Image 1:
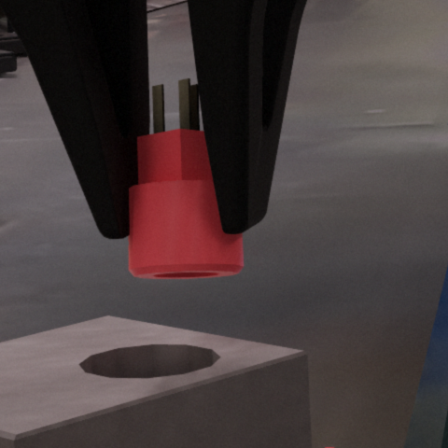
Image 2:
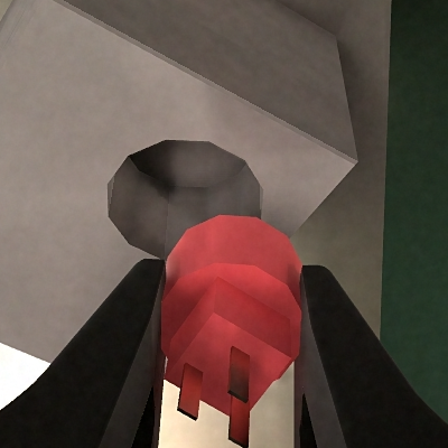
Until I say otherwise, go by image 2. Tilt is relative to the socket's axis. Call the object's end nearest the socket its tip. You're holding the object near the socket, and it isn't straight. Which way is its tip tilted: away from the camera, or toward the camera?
away

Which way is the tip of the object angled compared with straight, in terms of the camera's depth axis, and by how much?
Away from the camera, 15°

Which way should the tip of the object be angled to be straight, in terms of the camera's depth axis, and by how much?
Toward the camera, 15°

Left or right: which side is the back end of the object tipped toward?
Left

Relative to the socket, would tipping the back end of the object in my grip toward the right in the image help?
Yes

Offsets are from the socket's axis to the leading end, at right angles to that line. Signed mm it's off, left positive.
-7 mm
